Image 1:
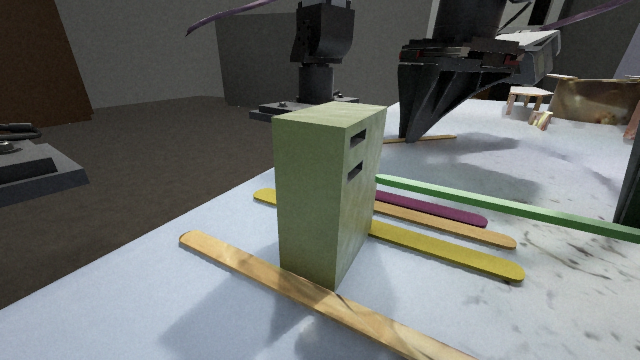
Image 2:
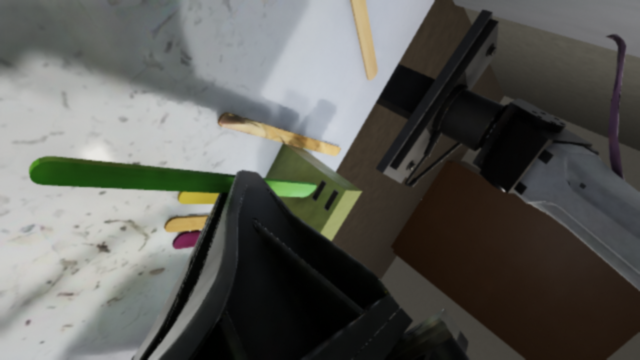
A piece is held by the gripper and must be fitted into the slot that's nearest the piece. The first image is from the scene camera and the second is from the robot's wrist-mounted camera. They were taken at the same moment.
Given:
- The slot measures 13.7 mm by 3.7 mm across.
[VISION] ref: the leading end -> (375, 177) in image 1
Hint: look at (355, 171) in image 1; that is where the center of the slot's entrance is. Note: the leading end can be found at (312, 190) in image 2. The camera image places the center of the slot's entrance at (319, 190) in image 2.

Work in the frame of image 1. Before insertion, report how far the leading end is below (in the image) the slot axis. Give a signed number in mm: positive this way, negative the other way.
+0.4

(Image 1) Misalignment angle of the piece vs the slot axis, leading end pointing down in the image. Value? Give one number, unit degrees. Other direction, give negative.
0

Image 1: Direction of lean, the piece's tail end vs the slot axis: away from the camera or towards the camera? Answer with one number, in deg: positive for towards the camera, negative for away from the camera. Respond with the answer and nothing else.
+2

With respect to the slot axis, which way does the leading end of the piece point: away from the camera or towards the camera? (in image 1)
Away

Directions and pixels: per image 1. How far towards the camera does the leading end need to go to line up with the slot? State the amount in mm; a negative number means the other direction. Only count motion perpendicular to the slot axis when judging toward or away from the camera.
+0.6

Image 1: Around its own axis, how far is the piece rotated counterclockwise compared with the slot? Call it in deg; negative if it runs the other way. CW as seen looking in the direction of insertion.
-16
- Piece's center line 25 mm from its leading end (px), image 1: (465, 197)
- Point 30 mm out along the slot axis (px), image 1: (458, 194)
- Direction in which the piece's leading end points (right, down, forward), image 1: [-0.87, -0.22, 0.44]
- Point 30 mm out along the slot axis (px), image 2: (291, 189)
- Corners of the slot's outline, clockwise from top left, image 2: (322, 180), (326, 183), (316, 200), (312, 197)
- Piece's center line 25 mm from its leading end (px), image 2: (288, 188)
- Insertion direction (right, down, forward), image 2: [0.53, 0.06, 0.84]
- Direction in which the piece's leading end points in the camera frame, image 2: [0.51, 0.07, 0.86]
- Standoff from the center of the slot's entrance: 6.8 mm
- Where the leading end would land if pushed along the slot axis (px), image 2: (318, 190)
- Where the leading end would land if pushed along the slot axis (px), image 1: (355, 172)
